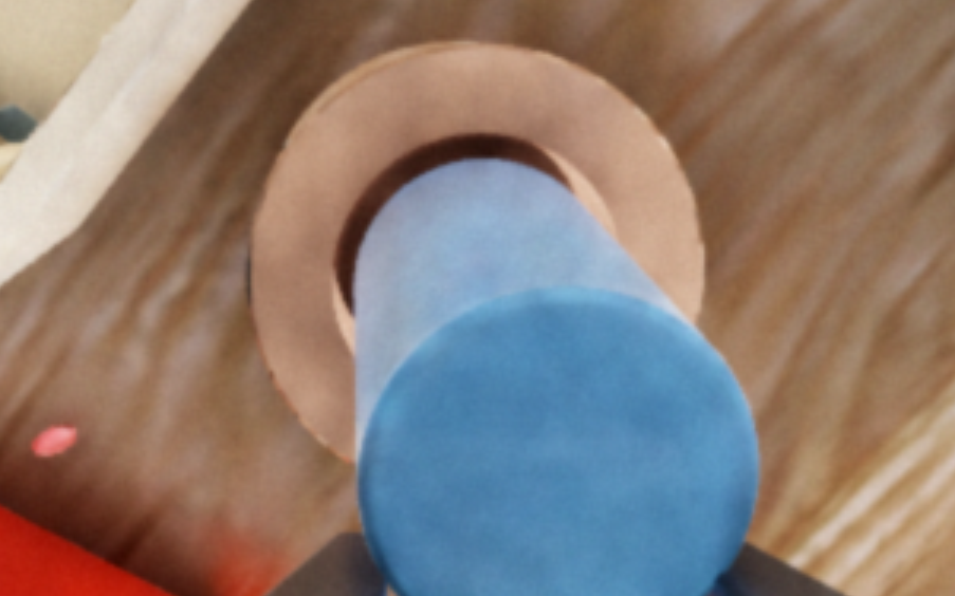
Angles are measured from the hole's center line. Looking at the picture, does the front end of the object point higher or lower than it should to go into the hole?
higher
